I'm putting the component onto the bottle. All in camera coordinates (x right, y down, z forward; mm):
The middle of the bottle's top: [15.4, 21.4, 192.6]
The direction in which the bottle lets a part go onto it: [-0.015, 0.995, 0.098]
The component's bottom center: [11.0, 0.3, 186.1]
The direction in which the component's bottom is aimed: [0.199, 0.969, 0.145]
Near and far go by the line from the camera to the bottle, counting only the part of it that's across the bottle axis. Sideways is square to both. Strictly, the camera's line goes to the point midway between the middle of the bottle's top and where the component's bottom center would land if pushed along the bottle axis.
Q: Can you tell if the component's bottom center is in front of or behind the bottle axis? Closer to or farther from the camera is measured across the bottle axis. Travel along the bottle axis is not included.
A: in front
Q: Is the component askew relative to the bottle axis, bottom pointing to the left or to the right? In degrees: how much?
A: right, 12.1°
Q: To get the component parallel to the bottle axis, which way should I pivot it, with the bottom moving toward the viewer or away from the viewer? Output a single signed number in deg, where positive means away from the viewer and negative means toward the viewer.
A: -3.8
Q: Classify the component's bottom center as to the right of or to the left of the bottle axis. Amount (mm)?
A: left, 4.4 mm
